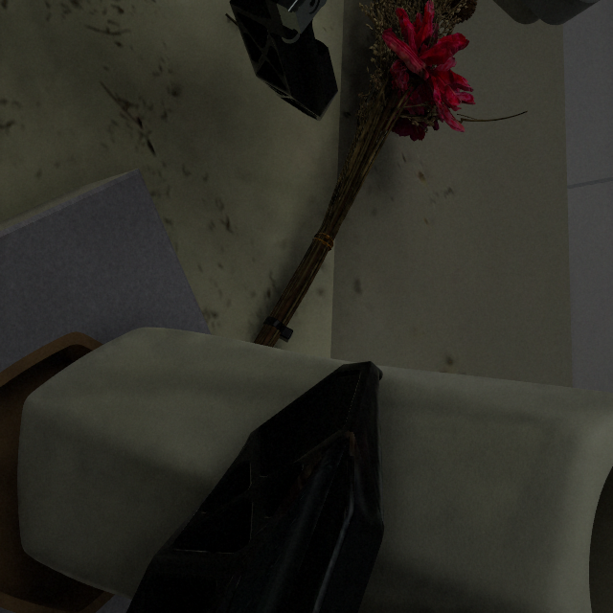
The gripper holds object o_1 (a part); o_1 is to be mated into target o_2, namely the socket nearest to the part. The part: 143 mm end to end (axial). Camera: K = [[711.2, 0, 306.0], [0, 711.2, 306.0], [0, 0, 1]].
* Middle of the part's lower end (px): (138, 460)
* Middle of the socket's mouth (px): (77, 475)
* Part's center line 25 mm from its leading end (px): (184, 469)
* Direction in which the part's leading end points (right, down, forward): [-0.66, 0.07, 0.75]
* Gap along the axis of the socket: 19.3 mm
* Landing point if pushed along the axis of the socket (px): (97, 456)
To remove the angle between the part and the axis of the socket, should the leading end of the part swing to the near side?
Yes
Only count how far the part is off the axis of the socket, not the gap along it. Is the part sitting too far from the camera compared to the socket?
Yes
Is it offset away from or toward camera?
Away
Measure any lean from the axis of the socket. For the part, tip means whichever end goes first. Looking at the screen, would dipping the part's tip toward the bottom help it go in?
Yes
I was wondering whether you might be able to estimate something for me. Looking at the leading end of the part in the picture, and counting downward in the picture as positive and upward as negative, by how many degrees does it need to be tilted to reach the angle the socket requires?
+3°
